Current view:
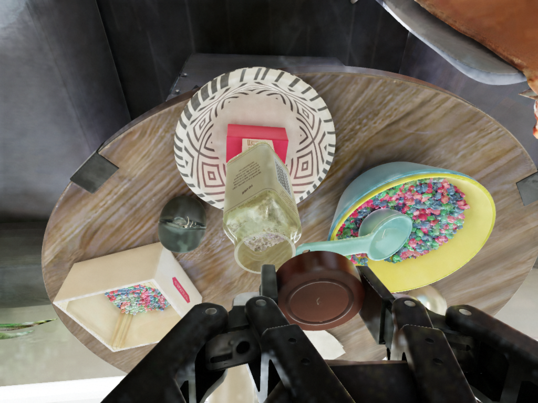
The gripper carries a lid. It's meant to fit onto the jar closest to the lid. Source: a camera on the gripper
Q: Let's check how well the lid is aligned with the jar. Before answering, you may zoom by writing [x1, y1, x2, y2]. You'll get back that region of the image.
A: [170, 110, 420, 360]
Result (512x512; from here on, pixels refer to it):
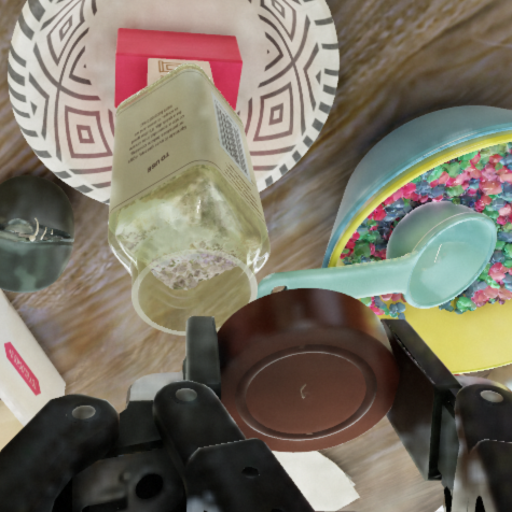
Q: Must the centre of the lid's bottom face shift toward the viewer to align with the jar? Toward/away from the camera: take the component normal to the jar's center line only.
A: no
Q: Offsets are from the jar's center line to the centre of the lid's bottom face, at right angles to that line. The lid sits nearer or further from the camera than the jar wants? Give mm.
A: Nearer, 9.7 mm.
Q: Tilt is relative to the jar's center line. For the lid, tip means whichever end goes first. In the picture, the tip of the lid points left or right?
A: right
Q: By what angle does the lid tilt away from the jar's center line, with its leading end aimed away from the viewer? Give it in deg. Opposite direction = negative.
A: +5
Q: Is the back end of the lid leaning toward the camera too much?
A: Yes
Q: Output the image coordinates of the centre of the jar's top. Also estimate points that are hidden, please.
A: (194, 295)
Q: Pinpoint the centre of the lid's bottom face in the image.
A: (297, 355)
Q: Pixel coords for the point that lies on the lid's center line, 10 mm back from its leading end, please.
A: (304, 387)
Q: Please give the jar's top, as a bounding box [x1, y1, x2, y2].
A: [131, 249, 257, 335]
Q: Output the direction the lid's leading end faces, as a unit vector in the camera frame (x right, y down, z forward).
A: [-0.03, -0.54, 0.84]
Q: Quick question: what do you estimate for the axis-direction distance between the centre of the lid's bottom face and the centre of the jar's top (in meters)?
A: 0.0340
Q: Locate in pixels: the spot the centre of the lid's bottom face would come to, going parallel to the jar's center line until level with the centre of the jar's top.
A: (275, 260)
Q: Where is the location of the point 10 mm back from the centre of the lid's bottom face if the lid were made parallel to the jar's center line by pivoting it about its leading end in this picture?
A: (305, 389)
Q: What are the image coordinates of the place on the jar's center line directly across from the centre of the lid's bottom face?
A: (203, 391)
